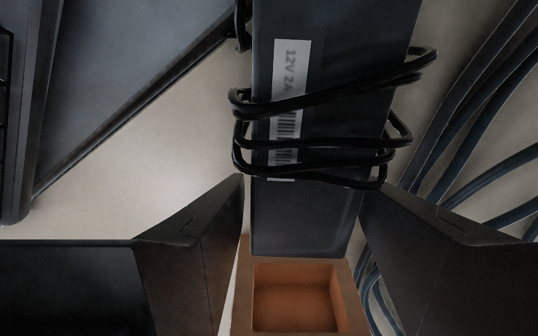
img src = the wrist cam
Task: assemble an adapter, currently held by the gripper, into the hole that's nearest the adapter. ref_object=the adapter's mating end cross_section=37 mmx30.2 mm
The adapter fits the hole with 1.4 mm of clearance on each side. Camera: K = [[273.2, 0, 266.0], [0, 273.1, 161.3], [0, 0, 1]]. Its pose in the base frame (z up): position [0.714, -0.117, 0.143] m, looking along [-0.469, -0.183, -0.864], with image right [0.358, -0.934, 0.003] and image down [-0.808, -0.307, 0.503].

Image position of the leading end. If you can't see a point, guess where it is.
[294, 230]

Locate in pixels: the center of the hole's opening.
[296, 293]

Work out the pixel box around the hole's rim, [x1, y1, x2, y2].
[250, 262, 351, 332]

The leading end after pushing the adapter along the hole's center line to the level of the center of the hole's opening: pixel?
[290, 272]

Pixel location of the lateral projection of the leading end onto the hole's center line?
[302, 250]

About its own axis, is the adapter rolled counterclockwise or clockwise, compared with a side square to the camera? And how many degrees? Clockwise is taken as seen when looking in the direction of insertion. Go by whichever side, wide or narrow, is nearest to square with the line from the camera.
counterclockwise, 10°

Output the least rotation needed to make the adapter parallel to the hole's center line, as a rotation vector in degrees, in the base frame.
[-1, 3, 1]

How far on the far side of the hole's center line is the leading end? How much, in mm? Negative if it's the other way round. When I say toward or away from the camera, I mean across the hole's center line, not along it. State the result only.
10

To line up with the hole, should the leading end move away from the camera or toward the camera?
toward

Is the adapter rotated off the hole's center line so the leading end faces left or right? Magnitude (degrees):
left, 2°

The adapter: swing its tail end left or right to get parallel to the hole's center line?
left

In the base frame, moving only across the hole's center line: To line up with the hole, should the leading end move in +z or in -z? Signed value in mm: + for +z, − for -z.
11

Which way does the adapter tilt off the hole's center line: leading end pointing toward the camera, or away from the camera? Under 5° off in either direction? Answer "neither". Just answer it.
neither

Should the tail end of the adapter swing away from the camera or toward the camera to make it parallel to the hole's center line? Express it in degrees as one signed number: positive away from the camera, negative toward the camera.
3

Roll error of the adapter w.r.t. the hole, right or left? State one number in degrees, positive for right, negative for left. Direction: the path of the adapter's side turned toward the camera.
-1

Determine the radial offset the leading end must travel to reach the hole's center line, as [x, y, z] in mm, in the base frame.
[0.7, -2.0, 11.1]

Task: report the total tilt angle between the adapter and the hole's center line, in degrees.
3°

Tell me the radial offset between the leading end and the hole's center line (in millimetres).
11 mm
